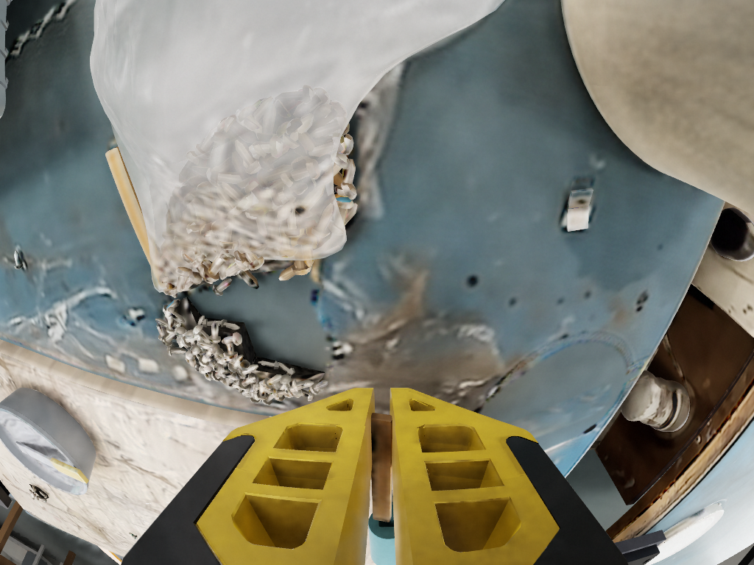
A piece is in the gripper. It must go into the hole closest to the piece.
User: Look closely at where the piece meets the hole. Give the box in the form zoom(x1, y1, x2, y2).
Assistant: zoom(310, 410, 460, 560)
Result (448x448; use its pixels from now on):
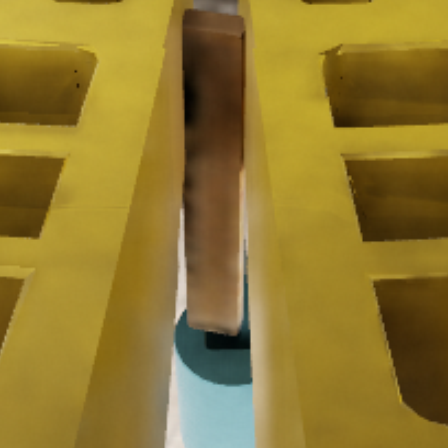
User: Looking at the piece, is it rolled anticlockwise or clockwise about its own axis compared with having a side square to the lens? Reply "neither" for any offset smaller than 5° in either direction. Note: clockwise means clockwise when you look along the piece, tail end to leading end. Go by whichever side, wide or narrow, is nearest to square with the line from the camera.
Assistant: Clockwise
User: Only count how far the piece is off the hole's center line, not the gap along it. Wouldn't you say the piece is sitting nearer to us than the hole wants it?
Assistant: Yes
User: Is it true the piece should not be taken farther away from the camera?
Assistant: No
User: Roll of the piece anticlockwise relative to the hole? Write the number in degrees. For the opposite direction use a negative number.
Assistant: -13
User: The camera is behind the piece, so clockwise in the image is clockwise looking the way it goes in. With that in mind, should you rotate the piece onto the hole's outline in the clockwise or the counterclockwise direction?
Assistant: Rotate it in the counterclockwise direction.
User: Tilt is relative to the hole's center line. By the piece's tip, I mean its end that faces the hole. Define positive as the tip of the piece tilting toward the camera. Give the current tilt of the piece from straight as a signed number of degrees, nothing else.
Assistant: 5
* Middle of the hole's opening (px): (233, 335)
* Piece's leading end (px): (215, 324)
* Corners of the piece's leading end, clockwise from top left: (192, 309), (243, 318), (238, 338), (186, 329)
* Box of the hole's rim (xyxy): [203, 321, 263, 350]
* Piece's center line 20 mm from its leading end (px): (214, 214)
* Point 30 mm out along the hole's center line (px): (236, 200)
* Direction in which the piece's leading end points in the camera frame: [0.01, 0.92, 0.39]
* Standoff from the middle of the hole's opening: 12.9 mm
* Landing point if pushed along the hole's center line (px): (215, 372)
